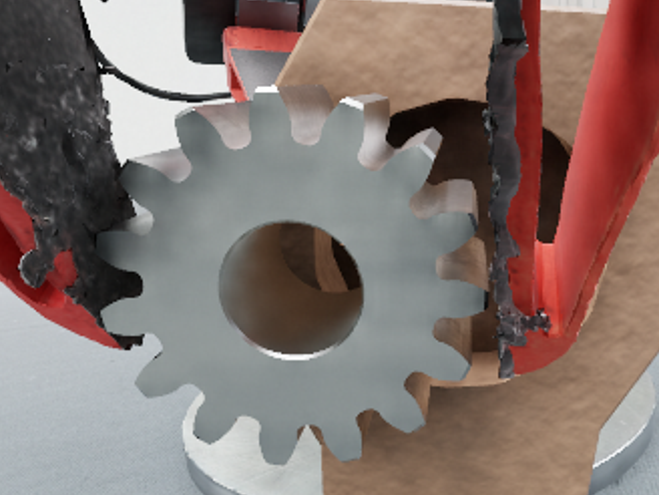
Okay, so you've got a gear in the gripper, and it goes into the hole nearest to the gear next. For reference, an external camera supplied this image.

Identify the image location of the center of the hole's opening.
[461, 251]

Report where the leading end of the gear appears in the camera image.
[333, 240]

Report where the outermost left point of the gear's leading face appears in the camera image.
[182, 241]

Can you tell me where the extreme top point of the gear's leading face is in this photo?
[324, 84]

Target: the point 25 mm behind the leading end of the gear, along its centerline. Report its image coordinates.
[292, 290]

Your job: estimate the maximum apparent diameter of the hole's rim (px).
295 px

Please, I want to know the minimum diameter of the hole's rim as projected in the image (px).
286 px

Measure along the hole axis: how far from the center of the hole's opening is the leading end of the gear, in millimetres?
Hard to tell from nearly end-on: roughly 0 to 5 mm. A look from the side would settle it.

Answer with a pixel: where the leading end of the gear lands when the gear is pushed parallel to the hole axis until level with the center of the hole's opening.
[337, 236]

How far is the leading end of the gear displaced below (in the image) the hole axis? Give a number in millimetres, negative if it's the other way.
-2.2

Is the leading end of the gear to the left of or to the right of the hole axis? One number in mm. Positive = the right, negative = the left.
-18.0

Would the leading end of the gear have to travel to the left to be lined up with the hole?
No

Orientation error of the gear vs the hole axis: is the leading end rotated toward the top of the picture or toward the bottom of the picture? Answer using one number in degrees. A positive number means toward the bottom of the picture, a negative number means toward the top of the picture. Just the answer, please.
-0.2

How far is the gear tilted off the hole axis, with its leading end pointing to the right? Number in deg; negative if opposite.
0.3
